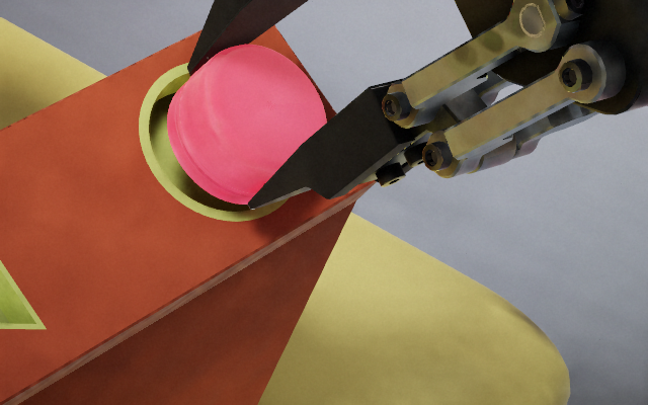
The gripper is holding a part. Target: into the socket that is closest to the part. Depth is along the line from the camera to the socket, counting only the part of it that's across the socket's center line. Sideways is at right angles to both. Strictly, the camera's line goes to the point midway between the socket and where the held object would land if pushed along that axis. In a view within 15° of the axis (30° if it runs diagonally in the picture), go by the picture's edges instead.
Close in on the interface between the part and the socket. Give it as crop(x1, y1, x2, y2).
crop(40, 0, 370, 330)
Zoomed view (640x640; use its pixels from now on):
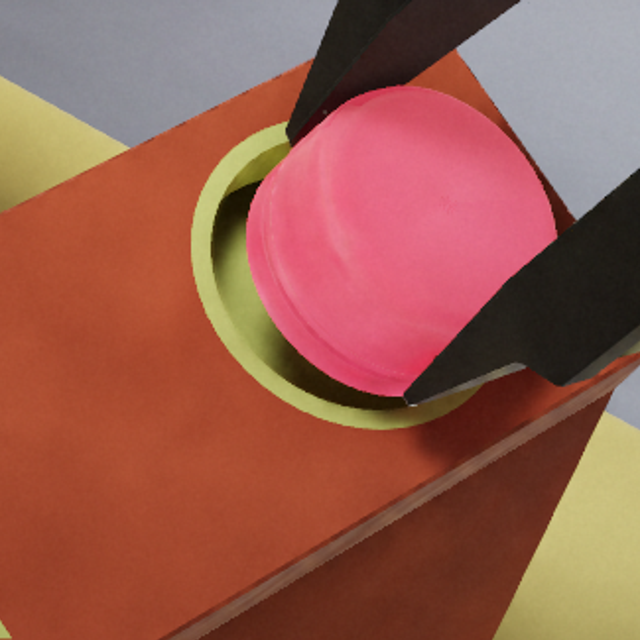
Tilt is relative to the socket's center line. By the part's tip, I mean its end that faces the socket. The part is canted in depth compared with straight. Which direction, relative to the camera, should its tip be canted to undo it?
Away from the camera
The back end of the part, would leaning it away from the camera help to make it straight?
No
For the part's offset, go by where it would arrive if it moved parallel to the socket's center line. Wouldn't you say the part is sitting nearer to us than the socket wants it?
Yes
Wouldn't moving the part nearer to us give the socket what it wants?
No
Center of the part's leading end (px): [365, 272]
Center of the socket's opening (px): [354, 270]
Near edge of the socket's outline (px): [269, 367]
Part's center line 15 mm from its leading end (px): [433, 214]
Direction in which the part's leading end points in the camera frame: [-0.54, 0.41, 0.73]
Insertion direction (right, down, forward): [-0.41, 0.39, 0.82]
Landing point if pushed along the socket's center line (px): [351, 288]
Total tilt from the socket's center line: 9°
